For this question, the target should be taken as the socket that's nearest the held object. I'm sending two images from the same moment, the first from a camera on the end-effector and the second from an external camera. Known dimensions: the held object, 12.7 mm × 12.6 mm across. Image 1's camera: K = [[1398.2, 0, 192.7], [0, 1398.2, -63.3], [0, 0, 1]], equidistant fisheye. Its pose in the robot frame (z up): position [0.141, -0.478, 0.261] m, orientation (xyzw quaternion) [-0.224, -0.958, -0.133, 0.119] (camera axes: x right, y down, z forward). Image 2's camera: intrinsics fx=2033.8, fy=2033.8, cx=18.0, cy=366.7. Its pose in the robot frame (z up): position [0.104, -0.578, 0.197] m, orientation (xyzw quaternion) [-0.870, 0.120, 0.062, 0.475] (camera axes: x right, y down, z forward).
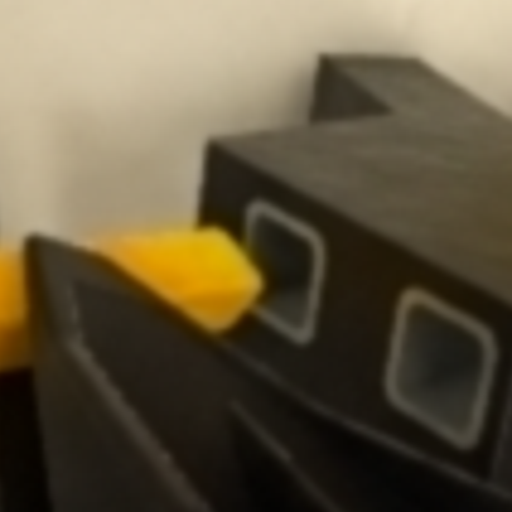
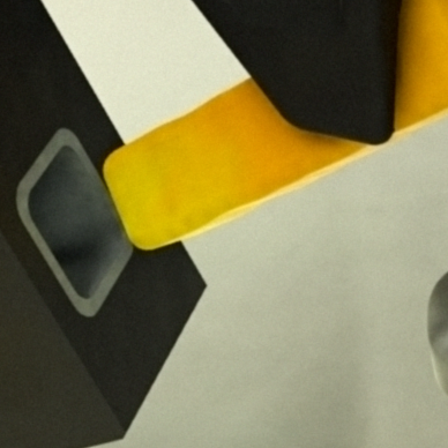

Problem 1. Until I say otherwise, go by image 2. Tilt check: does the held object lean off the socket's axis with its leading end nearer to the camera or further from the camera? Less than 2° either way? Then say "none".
further

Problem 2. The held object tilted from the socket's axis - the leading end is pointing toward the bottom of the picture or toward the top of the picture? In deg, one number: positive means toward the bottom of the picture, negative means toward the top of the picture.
7

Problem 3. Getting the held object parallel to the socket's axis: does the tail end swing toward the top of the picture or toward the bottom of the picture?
down

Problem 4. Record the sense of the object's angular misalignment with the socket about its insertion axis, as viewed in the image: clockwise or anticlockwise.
clockwise

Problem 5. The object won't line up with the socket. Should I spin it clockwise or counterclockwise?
Spin it 25° counterclockwise.

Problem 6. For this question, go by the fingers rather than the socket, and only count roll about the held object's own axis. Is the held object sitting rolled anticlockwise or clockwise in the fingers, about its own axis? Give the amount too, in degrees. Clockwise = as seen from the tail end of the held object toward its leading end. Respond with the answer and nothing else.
clockwise, 5°

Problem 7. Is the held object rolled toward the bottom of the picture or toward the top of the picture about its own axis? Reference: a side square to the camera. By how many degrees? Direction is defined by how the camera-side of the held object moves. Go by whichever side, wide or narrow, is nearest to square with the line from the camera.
up, 7°

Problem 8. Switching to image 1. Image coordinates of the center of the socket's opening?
(279, 271)

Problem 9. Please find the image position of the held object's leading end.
(232, 278)

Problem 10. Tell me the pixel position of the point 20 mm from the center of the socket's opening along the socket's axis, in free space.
(174, 292)

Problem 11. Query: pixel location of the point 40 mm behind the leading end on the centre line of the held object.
(35, 308)

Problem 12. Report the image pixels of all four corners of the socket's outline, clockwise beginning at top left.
(255, 208), (318, 244), (304, 335), (243, 295)

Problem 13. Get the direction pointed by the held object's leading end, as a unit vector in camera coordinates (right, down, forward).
[0.67, 0.08, 0.74]

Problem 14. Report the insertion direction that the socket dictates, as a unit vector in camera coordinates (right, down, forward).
[0.81, -0.02, 0.59]

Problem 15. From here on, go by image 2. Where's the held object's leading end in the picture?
(137, 202)

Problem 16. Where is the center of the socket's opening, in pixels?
(76, 222)

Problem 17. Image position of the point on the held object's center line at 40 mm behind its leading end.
(391, 72)

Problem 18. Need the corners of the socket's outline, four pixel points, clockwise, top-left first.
(67, 137), (128, 239), (85, 308), (21, 203)

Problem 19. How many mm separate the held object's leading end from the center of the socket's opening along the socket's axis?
9.4 mm

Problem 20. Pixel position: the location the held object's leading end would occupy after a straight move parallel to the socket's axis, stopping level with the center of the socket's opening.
(74, 223)

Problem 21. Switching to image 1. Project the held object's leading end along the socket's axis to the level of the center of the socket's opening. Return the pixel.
(280, 268)

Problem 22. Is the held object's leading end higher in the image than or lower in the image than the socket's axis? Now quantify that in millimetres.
higher, 0.4 mm
